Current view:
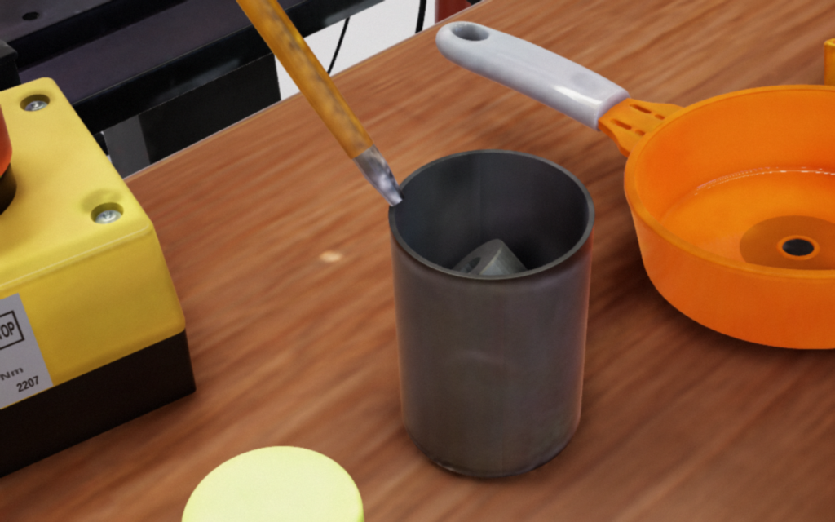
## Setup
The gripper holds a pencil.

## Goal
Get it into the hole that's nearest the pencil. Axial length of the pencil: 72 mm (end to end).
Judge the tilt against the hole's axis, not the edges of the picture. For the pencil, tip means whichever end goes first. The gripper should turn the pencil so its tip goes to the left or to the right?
So the tip goes to the right.
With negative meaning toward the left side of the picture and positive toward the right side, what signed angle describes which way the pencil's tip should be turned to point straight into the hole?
+6.5°
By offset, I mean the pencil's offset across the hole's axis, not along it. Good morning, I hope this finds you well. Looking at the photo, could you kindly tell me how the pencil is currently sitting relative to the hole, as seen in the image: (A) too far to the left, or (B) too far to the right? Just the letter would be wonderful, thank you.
A
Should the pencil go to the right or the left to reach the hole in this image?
The right
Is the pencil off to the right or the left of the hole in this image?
The left
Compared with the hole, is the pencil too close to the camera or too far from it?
Too close
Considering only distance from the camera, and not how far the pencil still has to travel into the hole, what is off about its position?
It is too close to the camera
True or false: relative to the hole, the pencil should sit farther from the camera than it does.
True
